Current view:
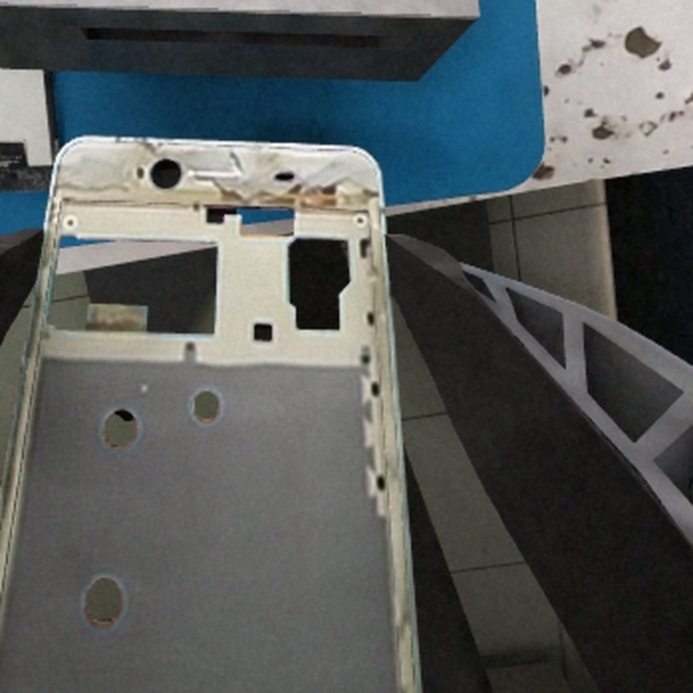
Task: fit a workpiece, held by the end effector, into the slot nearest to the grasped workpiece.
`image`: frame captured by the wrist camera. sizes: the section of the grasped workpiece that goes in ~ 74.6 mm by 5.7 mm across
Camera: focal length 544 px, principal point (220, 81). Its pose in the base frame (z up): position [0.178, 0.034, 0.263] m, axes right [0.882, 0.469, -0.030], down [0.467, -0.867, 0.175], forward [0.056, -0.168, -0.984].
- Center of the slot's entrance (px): (233, 37)
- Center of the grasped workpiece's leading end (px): (219, 143)
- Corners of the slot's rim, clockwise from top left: (79, 27), (389, 36), (381, 48), (86, 39)
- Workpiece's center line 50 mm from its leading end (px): (210, 384)
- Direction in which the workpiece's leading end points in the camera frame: [0.04, -0.92, 0.40]
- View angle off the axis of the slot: 65°
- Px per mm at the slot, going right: 4.0
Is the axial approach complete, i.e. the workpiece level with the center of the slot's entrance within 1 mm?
No
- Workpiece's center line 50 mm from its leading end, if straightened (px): (209, 382)
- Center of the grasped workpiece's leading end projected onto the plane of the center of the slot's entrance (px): (223, 38)
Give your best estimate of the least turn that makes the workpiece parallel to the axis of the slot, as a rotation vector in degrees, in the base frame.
[3, 2, 0]
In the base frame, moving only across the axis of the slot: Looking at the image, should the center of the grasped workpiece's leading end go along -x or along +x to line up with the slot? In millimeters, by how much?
+x, 2.0 mm
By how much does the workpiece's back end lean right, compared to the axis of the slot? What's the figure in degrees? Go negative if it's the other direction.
0
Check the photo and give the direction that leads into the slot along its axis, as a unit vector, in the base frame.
[-0.39, 0.78, -0.50]
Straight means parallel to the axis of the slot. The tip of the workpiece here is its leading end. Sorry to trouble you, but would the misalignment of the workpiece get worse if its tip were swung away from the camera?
Yes
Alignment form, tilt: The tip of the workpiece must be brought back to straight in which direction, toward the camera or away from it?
The tip must be brought back 4° toward the camera.
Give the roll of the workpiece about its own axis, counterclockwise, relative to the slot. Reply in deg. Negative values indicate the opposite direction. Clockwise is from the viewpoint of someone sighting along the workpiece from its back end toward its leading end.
-2
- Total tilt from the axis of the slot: 4°
